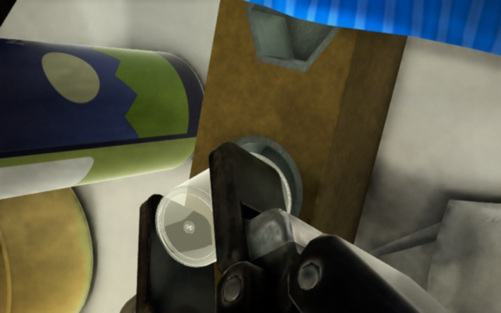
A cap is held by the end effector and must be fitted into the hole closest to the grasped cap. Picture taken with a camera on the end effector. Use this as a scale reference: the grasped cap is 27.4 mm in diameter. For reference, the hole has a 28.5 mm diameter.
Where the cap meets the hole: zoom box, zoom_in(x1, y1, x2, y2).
zoom_in(100, 60, 350, 310)
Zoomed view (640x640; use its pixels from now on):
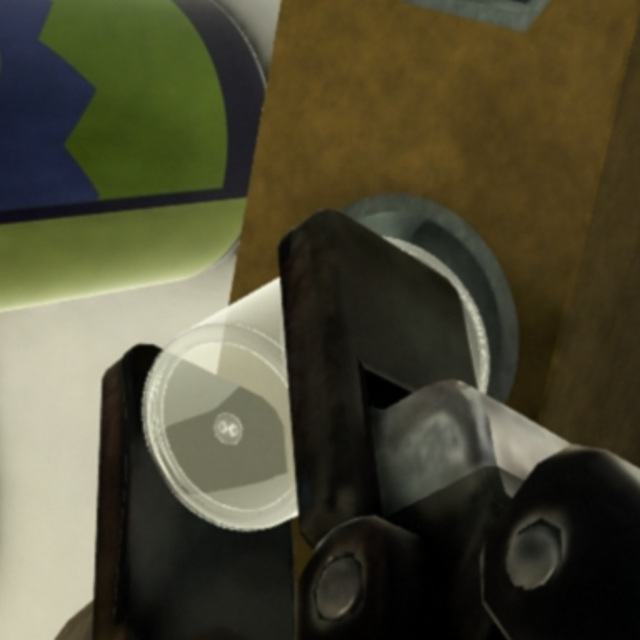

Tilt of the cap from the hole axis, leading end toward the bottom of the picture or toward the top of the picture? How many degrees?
Up, 6 degrees

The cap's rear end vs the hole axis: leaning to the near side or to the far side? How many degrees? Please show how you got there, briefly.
If it were straight, the cap would be seen about 36° from end-on
It's seen about 31° from end-on
Its rear end leans 36 - 31 = 5° to the near side, so its leading end points to the far side
=> Near side, 5 degrees

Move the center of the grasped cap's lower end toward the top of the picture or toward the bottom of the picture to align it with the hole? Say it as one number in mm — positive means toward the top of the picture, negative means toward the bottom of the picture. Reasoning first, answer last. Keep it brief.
Leading end at [383, 350], hole at [398, 329]
Gap along the axis ≈ 4.7 mm
Pushed straight in, it lands at [405, 344]
Its miss has a component of 16.1 px toward the bottom of the picture
Scale that way ≈ 8.31 px/mm
Offset = 16.1 / 8.31 = 1.9 mm
=> 1.9

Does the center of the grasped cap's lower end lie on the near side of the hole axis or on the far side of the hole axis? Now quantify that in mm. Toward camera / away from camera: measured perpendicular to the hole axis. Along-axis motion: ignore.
Near side, 0.4 mm
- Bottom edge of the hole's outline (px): [429, 444]
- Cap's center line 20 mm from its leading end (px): [295, 394]
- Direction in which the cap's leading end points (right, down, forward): [0.46, -0.16, 0.87]
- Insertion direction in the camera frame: [0.56, -0.10, 0.82]
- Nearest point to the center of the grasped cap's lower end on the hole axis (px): [376, 335]
